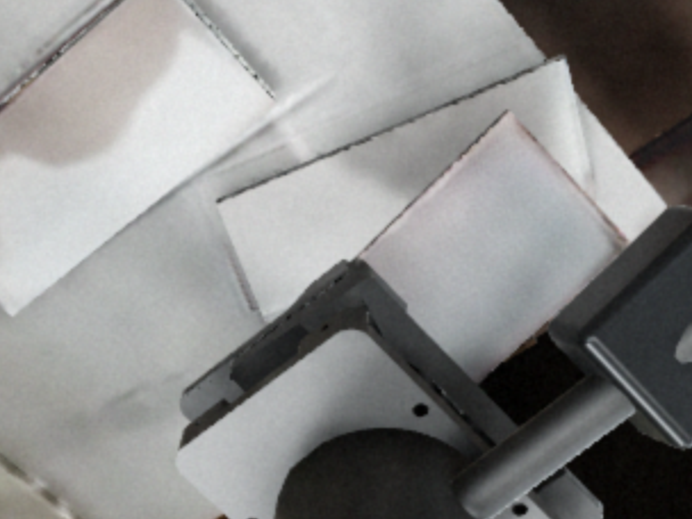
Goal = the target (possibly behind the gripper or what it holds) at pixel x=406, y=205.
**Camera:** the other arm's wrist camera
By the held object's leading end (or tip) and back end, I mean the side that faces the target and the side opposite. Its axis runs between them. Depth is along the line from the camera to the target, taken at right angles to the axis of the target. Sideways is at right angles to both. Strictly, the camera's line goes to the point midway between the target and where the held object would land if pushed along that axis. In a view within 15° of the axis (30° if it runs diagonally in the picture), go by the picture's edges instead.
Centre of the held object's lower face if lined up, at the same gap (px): [443, 295]
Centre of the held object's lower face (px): [423, 312]
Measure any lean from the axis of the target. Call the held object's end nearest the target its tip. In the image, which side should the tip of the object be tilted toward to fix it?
Right
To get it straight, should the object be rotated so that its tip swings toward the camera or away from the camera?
Toward the camera
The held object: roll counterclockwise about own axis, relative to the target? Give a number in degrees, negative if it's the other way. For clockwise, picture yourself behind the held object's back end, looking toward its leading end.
21.0
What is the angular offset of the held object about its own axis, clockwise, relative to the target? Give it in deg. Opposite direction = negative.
-21.0
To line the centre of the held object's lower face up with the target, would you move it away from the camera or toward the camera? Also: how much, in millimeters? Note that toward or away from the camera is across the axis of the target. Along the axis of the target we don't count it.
Toward, 3 mm
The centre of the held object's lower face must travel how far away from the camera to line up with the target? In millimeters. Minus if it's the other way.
-3
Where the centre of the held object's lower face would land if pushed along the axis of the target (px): [388, 221]
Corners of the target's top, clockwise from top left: [215, 203], [566, 56], [599, 206], [268, 333]
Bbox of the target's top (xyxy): [215, 56, 599, 333]
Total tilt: 21.1°
